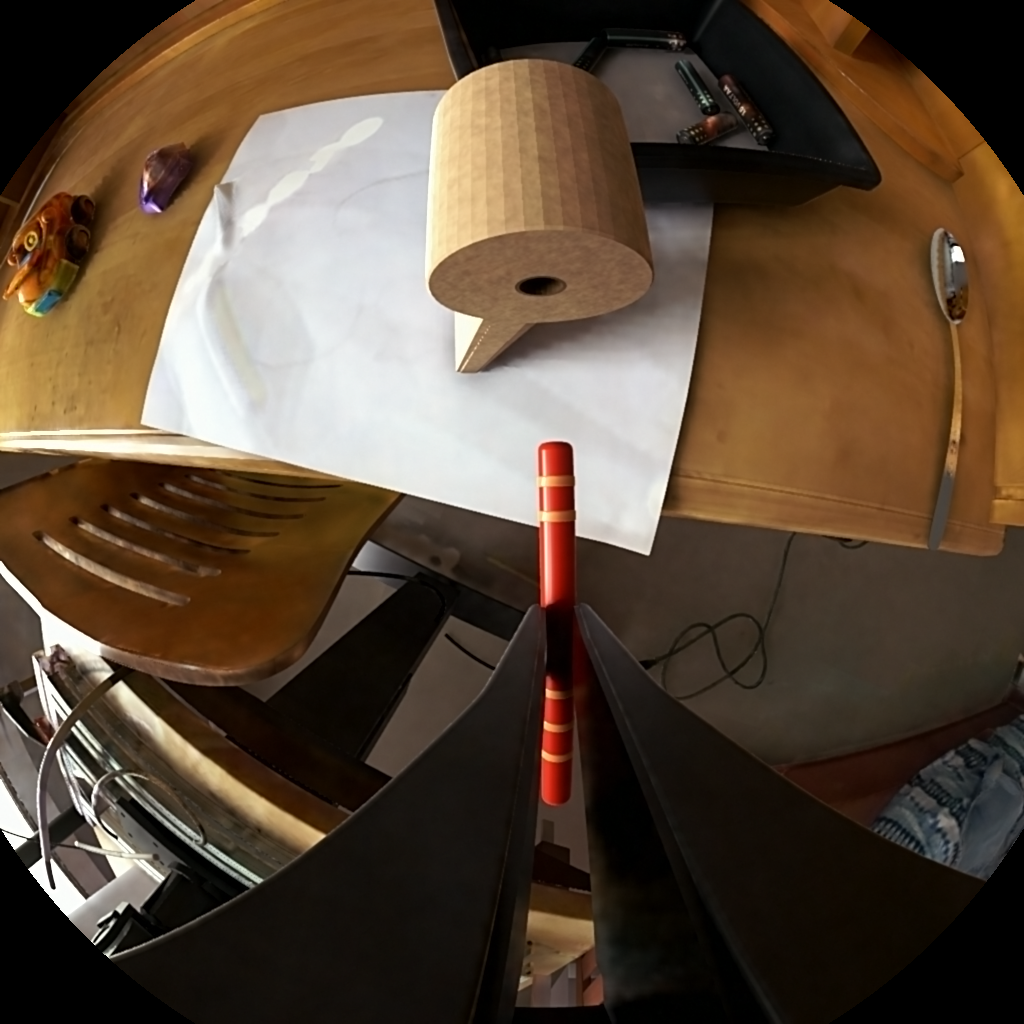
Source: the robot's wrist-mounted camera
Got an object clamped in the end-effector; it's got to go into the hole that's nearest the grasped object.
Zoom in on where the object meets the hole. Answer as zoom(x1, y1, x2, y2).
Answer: zoom(210, 150, 720, 660)
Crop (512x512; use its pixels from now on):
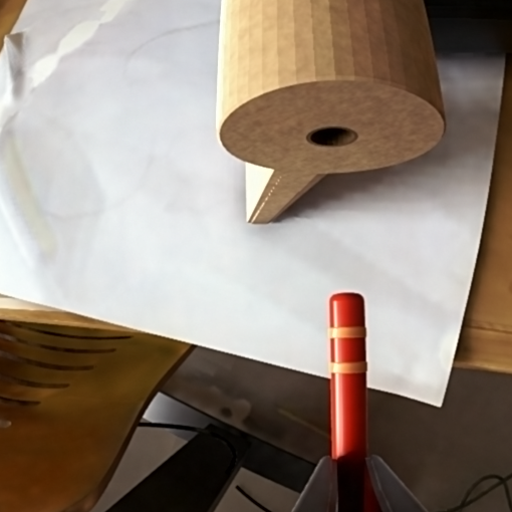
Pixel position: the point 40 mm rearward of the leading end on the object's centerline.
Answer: [350, 488]
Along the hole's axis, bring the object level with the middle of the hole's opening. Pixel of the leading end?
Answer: [338, 141]
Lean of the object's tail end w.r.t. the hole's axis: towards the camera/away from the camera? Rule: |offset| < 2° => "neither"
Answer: towards
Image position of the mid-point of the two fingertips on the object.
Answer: [347, 469]
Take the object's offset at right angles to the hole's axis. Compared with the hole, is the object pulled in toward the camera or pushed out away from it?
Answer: Pushed out
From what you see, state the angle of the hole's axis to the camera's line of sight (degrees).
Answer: 65°
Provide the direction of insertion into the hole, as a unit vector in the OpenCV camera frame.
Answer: [-0.04, -0.99, -0.11]
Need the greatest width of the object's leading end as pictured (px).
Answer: 36 px
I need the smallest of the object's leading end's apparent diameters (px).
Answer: 5 px
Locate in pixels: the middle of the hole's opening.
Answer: [332, 137]
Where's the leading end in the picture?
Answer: [346, 293]
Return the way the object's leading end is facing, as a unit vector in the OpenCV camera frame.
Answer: [-0.03, -1.00, -0.04]
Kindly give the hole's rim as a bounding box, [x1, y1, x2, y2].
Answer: [310, 128, 354, 145]
